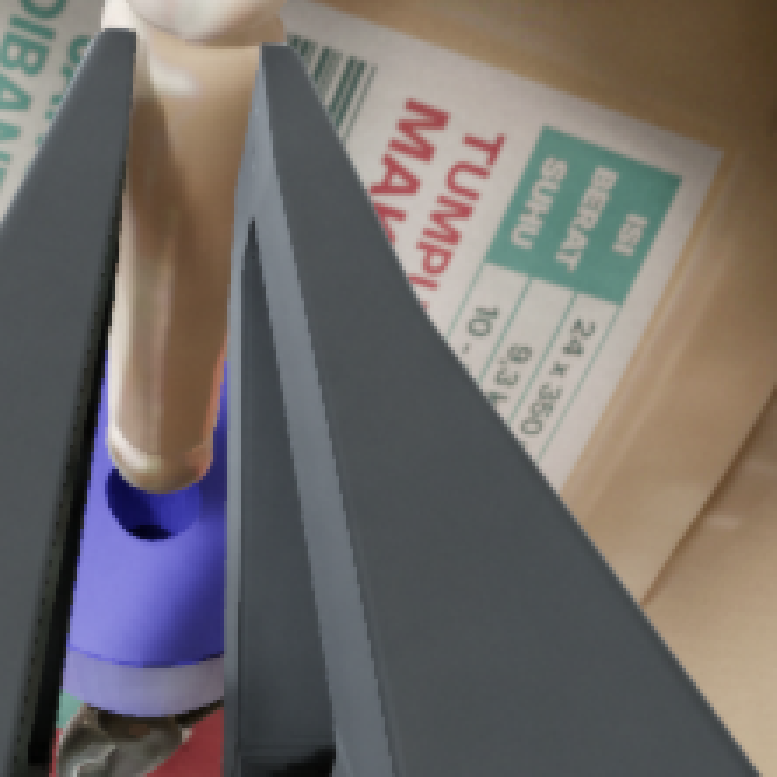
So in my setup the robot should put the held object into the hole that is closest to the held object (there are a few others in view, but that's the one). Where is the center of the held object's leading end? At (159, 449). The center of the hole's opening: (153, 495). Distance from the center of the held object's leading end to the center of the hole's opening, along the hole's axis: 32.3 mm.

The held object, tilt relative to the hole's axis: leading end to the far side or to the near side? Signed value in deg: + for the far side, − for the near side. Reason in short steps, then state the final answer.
If it were straight, the held object would be seen about 23° from end-on
It's seen about 32° from end-on
Its back end leans 32 - 23 = 9° to the far side, so its leading end points to the near side
So: -9
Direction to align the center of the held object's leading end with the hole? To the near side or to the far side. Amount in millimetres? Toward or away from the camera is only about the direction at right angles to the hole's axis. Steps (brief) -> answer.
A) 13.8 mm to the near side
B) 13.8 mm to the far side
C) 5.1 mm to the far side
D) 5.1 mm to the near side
Leading end at (159, 449), hole at (153, 495)
Gap along the axis ≈ 32.3 mm
Pushed straight in, it lands at (154, 523)
Its miss has a component of 28.3 px to the near side
Scale that way ≈ 5.51 px/mm
Offset = 28.3 / 5.51 = 5.1 mm
So: C
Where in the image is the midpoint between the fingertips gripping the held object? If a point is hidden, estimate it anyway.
(192, 75)
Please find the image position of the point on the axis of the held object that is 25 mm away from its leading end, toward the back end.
(168, 340)
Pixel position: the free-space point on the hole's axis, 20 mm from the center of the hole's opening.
(156, 449)
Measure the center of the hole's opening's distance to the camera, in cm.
18.1 cm
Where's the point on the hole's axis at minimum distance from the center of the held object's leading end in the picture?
(157, 416)
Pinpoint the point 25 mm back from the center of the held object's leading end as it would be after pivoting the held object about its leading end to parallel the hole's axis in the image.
(164, 367)
